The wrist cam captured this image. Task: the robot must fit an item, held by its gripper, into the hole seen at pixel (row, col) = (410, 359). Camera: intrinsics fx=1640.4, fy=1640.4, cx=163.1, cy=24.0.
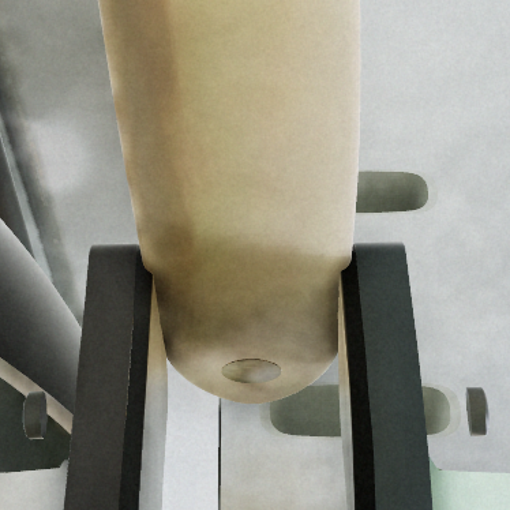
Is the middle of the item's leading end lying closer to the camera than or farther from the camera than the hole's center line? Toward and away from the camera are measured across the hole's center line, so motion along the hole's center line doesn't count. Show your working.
Leading end at (253, 380), hole at (359, 410)
Gap along the axis ≈ 12.1 mm
Pushed straight in, it lands at (255, 435)
Its miss has a component of 27.8 px closer to the camera
Scale that way ≈ 7.51 px/mm
Offset = 27.8 / 7.51 = 3.7 mm
So: Closer
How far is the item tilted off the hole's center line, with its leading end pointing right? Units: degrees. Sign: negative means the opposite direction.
1
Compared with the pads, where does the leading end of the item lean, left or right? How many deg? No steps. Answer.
0°
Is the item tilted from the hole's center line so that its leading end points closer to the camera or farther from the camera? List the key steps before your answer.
Leading end at (253, 380)
50 mm back along its center line: (233, 156)
If it were straight, that would be at (242, 88)
The difference has a component of 64.4 px closer to the camera
At about 8.57 px/mm, that's 64.4 / 8.57 = 7.5 mm
Its rear end leans asin(7.5 / 50) = 9° that way, so its leading end points farther from the camera
So: Farther
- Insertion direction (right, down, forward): [0.06, 0.69, 0.72]
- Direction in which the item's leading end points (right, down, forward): [0.08, 0.57, 0.82]
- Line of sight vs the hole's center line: 30°
